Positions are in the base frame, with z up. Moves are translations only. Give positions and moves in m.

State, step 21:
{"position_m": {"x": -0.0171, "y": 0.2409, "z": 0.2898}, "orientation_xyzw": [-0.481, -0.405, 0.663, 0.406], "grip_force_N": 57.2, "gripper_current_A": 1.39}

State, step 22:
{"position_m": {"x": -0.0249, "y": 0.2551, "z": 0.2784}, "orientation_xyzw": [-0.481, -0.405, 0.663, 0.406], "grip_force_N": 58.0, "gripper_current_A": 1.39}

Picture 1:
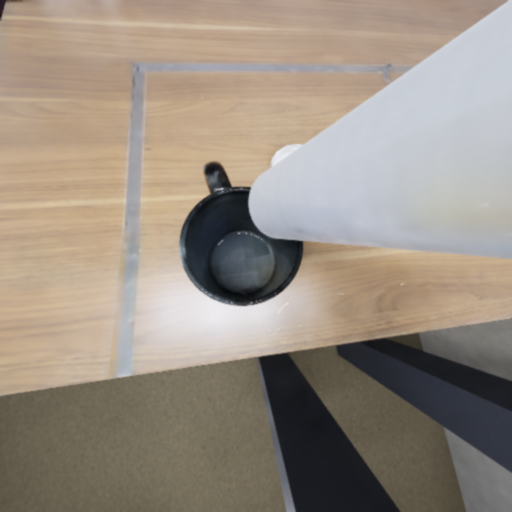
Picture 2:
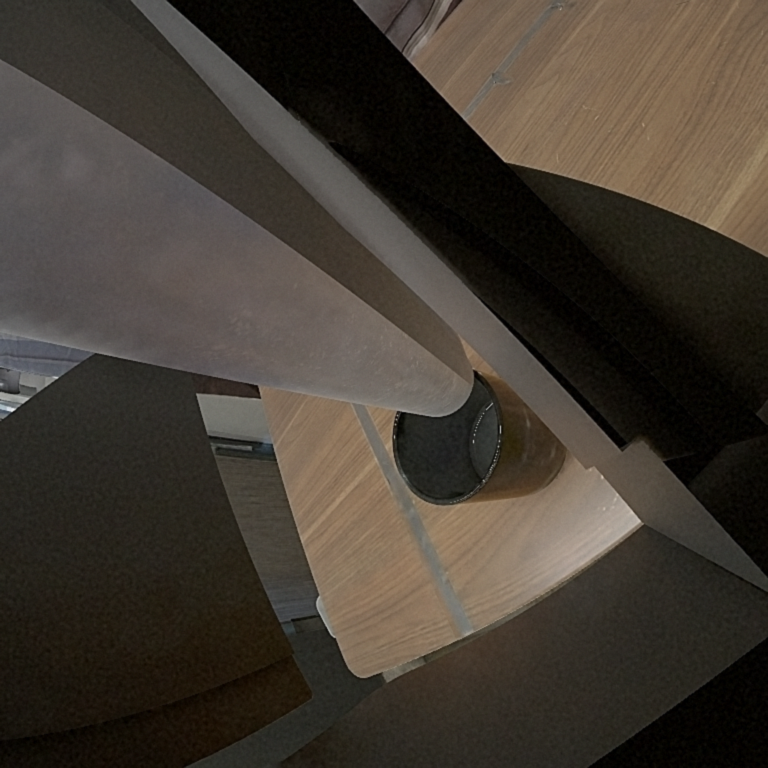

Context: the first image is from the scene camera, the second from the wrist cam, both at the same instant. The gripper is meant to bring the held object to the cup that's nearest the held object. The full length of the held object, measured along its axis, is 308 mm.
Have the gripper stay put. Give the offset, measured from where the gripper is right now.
{"x": 0.0000, "y": 0.0000, "z": 0.0000}
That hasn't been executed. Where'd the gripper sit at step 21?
{"x": -0.0171, "y": 0.2409, "z": 0.2898}
